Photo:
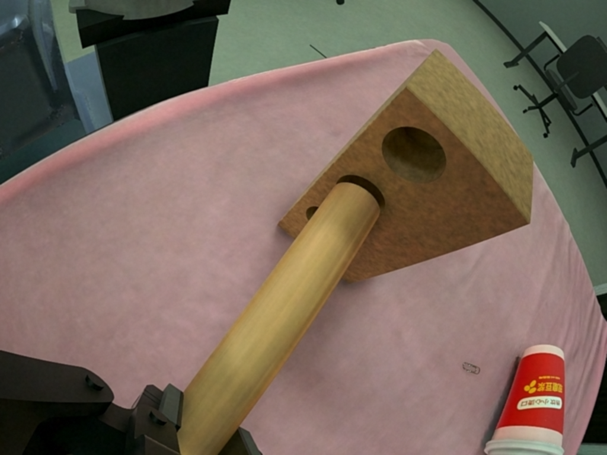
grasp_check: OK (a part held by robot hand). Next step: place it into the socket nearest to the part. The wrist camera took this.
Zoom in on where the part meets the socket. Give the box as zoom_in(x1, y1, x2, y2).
zoom_in(180, 130, 450, 400)
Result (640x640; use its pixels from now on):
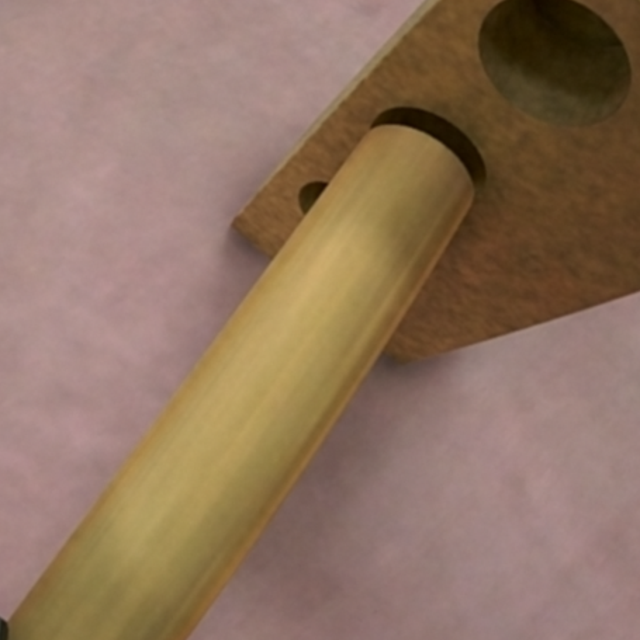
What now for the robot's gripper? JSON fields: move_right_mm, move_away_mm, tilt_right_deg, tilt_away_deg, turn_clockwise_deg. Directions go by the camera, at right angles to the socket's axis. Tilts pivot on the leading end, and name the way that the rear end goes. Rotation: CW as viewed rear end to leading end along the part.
{"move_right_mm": 0.1, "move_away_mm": 0.0, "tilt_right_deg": 0, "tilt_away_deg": -5, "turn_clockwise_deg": 0}
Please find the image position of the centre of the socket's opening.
(426, 158)
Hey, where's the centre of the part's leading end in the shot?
(419, 168)
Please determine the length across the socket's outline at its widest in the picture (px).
130
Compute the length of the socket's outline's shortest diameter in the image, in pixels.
80
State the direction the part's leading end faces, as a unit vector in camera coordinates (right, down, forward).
[0.55, -0.74, 0.38]
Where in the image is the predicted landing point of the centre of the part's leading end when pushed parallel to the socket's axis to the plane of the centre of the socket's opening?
(426, 157)
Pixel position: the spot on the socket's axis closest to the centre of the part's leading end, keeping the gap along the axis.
(419, 168)
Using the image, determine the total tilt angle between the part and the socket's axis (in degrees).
5
